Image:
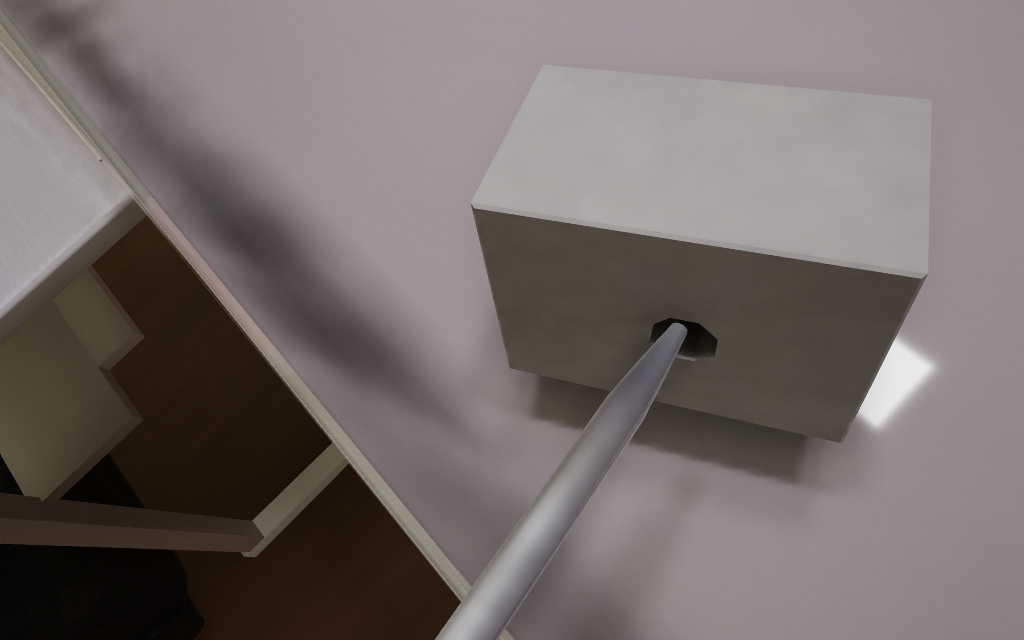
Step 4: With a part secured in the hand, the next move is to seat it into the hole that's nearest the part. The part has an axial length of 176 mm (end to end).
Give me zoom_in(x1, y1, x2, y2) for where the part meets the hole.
zoom_in(470, 170, 830, 530)
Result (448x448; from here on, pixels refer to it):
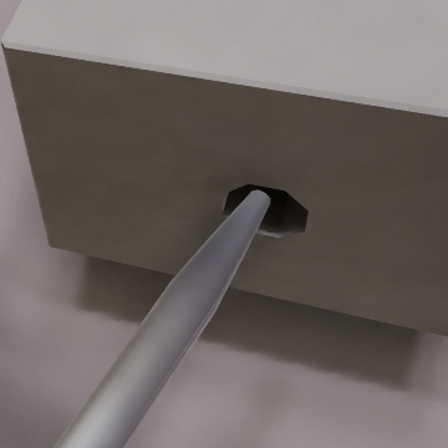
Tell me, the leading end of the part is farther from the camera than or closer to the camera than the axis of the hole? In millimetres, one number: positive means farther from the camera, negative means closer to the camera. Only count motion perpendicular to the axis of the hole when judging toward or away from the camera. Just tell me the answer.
-9.4
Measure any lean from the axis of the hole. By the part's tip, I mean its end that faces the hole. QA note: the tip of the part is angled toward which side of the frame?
Right
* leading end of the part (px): [262, 195]
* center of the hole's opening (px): [264, 213]
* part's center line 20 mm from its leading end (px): [184, 310]
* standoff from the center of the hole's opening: 4.0 mm
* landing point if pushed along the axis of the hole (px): [268, 171]
